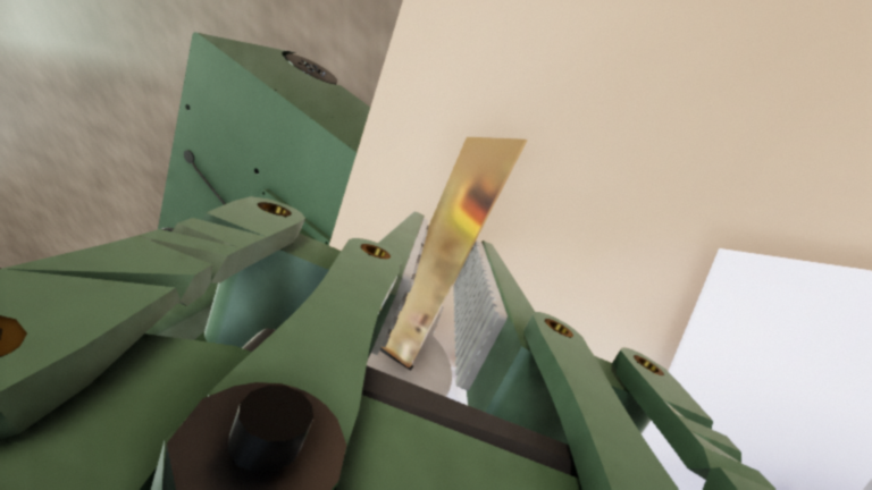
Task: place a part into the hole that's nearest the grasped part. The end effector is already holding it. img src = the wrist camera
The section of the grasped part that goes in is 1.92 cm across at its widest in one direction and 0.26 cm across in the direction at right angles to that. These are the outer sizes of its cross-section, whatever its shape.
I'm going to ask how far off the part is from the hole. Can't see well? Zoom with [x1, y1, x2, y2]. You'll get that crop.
[300, 230, 460, 390]
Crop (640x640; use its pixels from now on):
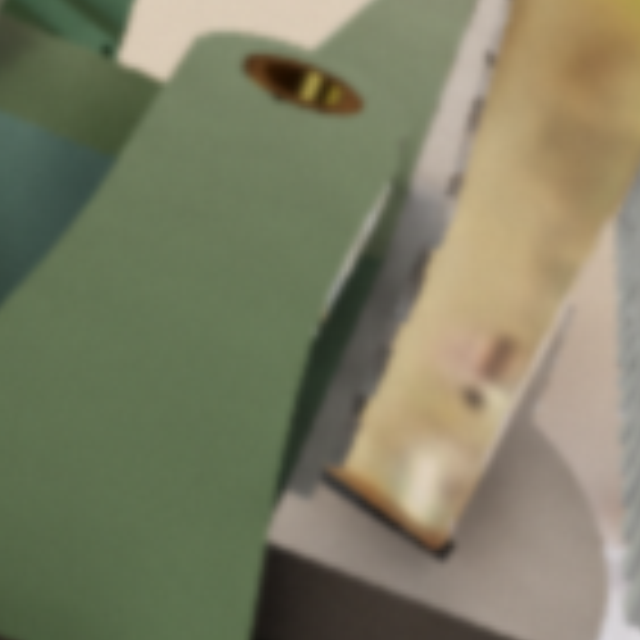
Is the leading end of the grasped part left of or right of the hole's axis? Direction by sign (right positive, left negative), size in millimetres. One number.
-0.3
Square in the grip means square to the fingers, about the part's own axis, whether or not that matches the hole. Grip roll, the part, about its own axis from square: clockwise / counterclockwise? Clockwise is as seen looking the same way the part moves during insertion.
Clockwise
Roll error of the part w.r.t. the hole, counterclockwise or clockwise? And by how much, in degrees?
Clockwise, 11°
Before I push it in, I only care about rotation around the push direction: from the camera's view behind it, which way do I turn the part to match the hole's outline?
Counterclockwise
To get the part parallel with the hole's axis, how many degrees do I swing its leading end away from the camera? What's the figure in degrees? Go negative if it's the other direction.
+6
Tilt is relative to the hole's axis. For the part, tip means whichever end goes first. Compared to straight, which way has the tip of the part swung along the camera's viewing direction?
Toward the camera
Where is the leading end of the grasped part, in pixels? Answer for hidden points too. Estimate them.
[377, 501]
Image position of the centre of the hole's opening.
[377, 506]
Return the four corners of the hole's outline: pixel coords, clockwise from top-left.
[314, 452], [456, 544], [443, 563], [299, 469]
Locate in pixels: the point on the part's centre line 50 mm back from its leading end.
[541, 148]
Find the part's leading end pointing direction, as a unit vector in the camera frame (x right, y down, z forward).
[-0.38, 0.85, 0.36]
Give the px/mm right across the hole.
8.5
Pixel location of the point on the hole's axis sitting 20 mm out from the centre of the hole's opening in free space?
[436, 387]
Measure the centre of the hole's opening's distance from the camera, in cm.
17.8 cm
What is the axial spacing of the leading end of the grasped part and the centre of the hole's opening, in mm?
0.7 mm
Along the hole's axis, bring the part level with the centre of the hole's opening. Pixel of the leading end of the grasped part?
[375, 505]
